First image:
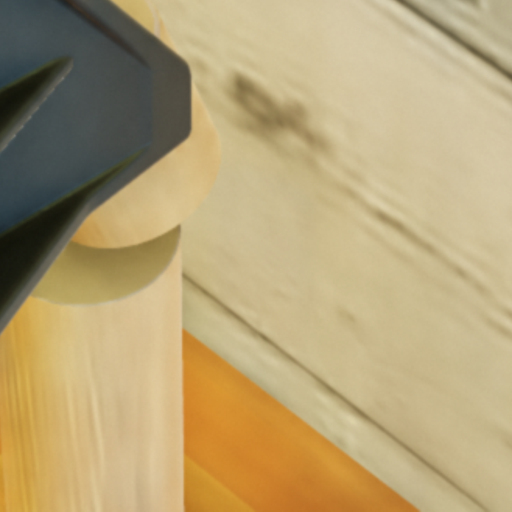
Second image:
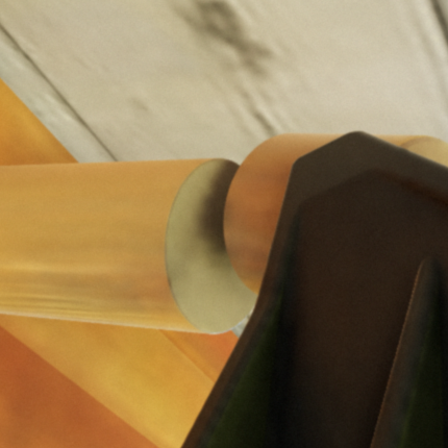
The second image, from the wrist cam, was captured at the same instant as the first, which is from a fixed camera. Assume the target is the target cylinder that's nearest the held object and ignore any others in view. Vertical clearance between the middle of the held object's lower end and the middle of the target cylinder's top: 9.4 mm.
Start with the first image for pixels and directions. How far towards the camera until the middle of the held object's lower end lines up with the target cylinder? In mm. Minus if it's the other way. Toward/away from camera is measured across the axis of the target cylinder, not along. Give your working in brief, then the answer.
The first image: leading end at (129, 170), target cylinder at (83, 230)
The second image: leading end at (291, 217), target cylinder at (223, 245)
Let g be the gap along the axis, d the offset away from the first image's camera, and s the offset to the right in the first image
s ≈ 7.3 mm
In the first image it looks 8.7 mm out along the axis: 0.65 g + 0.76 d - 0.01 s = 8.7
In the second image it looks 11.3 mm out along the axis: 0.81 g - 0.14 d + 0.58 s = 11.3
Solving: g = 9.3 mm, d = 3.6 mm
Final answer: +3.6
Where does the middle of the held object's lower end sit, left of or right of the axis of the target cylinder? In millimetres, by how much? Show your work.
Leading end at (129, 170), target cylinder at (83, 230)
Gap along the axis ≈ 9.4 mm
Pushed straight on, it lands at (131, 210)
Its miss has a component of 48.4 px right
Scale that way ≈ 6.59 px/mm
Offset = 48.4 / 6.59 = 7.3 mm
Final answer: right, 7.3 mm
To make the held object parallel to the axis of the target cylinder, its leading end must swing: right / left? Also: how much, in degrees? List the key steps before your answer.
Leading end at (129, 170)
10 mm back along its center line: (108, 130)
If it were straight, that would be at (128, 126)
The difference has a component of 20.2 px left
At about 6.76 px/mm, that's 20.2 / 6.76 = 3.0 mm
Its rear end leans asin(3.0 / 10) = 17° that way, so its leading end points right
Final answer: left, 17 deg
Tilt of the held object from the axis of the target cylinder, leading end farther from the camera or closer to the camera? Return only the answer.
farther
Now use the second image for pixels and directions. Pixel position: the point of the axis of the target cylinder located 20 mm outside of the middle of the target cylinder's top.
(327, 248)
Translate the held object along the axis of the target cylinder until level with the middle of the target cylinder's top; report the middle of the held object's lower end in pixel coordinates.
(246, 217)
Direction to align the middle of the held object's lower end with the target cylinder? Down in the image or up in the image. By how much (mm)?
down, 5.0 mm
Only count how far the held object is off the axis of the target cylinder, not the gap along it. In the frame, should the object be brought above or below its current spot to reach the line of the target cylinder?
Below
